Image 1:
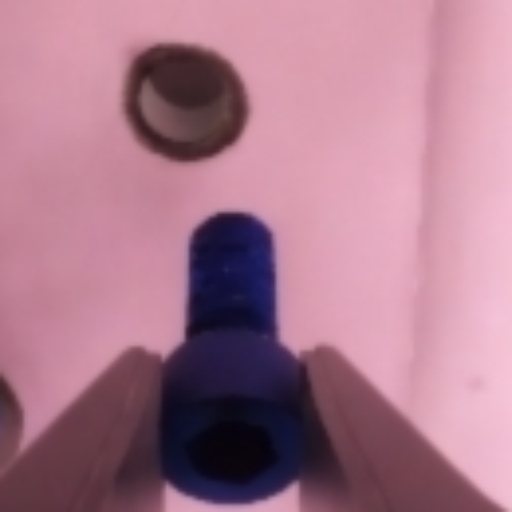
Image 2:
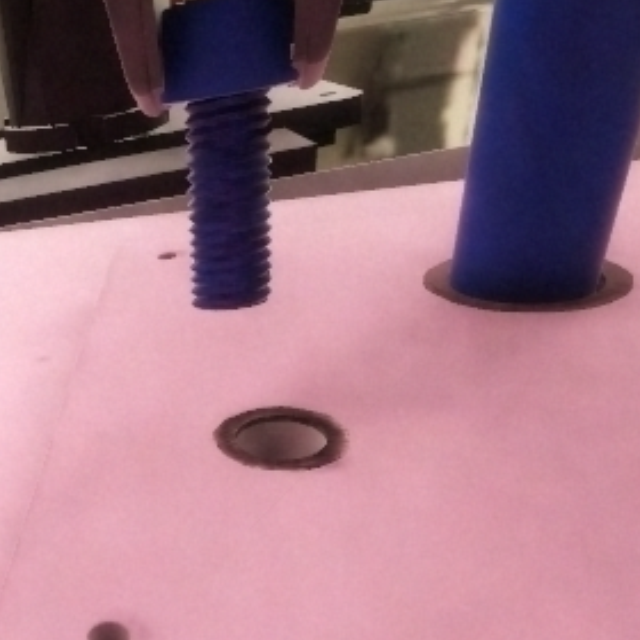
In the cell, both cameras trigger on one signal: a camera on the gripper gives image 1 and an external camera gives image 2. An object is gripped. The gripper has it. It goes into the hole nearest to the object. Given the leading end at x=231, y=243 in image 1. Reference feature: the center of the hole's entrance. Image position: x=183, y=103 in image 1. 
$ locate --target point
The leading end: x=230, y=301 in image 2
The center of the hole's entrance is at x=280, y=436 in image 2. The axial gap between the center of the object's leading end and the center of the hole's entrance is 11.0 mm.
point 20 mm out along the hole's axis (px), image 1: x=170, y=189
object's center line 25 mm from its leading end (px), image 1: x=231, y=426
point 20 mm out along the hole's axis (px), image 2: x=289, y=243
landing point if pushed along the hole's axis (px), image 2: x=230, y=392
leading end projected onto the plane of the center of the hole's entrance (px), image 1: x=234, y=194

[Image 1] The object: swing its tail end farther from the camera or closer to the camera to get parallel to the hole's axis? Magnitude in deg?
closer, 8°

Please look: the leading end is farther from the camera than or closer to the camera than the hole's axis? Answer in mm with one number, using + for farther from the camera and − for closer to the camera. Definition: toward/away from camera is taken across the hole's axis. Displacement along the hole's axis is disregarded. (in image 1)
+9.3

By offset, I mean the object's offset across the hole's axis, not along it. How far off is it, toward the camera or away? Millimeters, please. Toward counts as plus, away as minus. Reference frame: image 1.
-9.3 mm

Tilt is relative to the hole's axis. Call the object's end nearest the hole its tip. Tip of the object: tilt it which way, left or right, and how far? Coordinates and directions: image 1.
2° to the right

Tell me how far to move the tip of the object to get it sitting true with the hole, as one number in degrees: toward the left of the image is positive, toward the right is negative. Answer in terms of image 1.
-2°

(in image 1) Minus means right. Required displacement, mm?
6.0 mm

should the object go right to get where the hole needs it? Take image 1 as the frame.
no

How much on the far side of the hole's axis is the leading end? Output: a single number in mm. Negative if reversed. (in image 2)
+9.8

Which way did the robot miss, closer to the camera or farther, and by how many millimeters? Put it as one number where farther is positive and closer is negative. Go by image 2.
+9.8 mm
